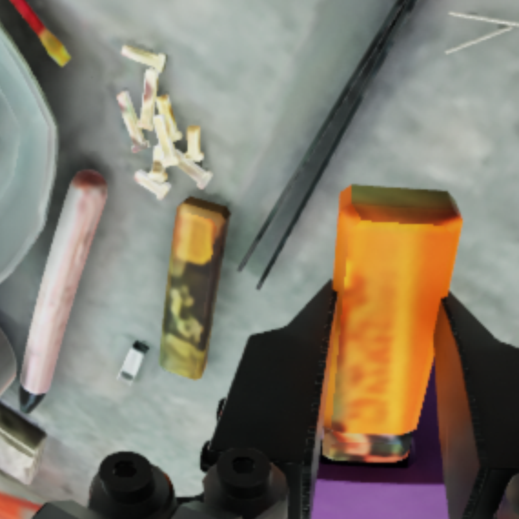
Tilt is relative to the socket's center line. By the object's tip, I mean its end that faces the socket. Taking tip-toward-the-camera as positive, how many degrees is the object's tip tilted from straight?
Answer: -10 degrees

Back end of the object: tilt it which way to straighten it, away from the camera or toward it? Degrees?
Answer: Away from the camera, 10°

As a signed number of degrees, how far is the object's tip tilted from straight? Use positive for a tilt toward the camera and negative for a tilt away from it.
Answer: -10°

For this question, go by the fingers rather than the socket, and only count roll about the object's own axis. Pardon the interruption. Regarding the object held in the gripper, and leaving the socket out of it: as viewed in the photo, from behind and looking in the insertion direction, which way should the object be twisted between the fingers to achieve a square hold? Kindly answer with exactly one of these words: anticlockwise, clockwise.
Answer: clockwise

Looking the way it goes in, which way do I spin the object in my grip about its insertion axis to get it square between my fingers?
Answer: Clockwise

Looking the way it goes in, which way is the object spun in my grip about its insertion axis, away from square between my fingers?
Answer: Counterclockwise

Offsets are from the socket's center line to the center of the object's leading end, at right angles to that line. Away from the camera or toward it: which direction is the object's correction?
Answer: Away from the camera.

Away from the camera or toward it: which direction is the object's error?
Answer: Toward the camera.

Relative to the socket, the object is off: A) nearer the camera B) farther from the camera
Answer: A
